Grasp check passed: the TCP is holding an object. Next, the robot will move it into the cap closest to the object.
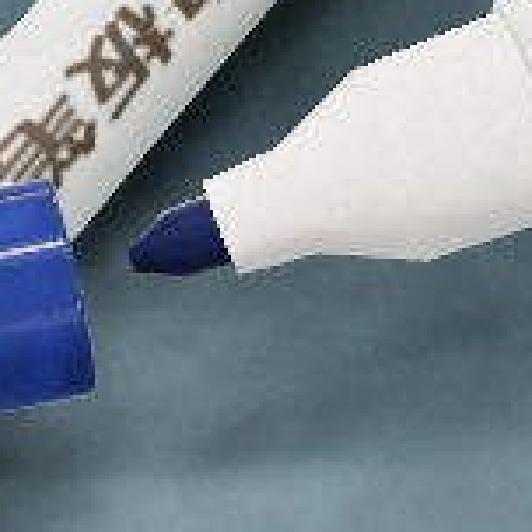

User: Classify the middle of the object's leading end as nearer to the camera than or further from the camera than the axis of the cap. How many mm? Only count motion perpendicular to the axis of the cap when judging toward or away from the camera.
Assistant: Can't tell exactly from this view: probably between 6 mm nearer and 9 mm further. A closer look or another angle would help.
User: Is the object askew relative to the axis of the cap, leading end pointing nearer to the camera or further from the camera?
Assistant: further
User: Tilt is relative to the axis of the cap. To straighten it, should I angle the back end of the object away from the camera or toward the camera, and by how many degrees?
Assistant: Away from the camera, 9 degrees
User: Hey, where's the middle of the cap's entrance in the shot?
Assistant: [72, 285]
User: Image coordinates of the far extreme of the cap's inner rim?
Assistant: [65, 286]
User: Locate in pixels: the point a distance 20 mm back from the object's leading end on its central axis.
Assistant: [437, 148]
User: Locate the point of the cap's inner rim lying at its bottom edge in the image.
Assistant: [92, 383]
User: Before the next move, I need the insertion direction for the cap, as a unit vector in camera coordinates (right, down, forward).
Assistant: [-0.97, 0.21, 0.12]
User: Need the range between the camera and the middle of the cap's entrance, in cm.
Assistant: 16.6 cm
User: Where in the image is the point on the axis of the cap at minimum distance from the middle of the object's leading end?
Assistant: [132, 272]
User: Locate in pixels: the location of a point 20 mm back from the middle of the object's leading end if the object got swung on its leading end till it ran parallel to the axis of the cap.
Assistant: [444, 194]
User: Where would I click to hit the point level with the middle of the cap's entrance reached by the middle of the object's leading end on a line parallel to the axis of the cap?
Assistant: [71, 274]
